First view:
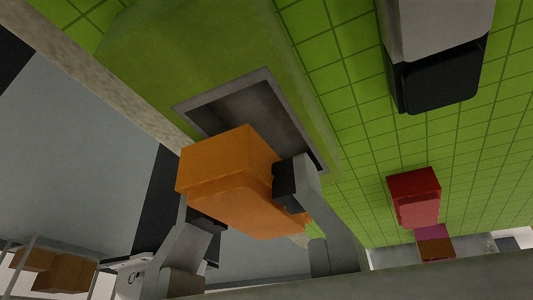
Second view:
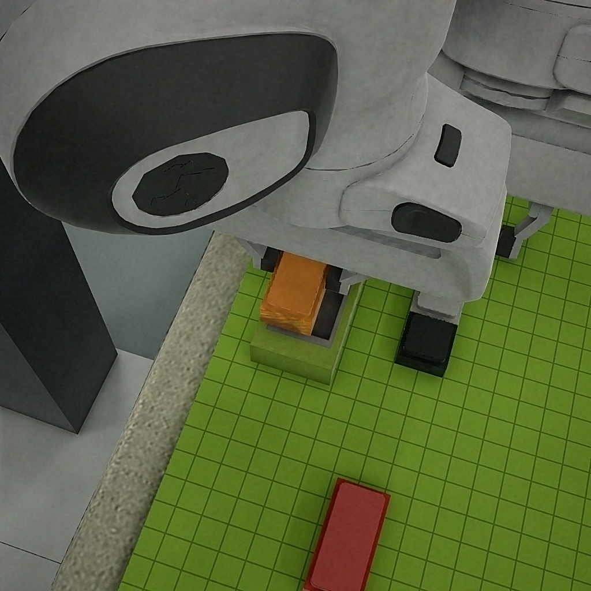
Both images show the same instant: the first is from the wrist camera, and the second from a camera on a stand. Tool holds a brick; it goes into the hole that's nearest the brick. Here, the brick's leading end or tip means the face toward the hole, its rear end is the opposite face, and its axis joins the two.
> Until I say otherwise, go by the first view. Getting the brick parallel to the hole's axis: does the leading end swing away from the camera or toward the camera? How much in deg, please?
Away, 1°
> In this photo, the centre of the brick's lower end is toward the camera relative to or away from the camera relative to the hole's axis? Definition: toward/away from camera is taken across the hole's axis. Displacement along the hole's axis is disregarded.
Away
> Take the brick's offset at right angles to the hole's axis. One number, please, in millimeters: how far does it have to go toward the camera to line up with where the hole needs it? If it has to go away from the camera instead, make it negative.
+10 mm
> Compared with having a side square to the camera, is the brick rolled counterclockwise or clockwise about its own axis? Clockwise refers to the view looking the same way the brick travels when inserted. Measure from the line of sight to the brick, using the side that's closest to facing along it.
Counterclockwise
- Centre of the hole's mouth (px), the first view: (264, 145)
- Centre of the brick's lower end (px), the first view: (253, 170)
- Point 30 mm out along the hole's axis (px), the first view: (265, 206)
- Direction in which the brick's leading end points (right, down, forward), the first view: [-0.04, -0.83, 0.56]
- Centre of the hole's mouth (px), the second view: (317, 285)
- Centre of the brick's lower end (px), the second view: (300, 283)
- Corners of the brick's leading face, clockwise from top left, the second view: (292, 234), (339, 248), (310, 336), (260, 321)
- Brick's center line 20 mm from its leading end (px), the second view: (301, 269)
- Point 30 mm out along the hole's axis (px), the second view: (319, 261)
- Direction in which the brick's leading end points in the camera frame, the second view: [-0.02, 0.43, 0.90]
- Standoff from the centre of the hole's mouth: 8 mm
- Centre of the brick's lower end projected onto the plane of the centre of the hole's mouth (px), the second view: (300, 289)
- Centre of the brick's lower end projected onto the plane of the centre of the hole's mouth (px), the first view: (253, 157)
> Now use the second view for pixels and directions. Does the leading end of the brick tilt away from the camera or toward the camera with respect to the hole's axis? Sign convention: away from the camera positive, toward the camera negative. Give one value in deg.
2
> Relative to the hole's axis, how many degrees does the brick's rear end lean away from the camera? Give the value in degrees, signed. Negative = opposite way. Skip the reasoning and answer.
-2
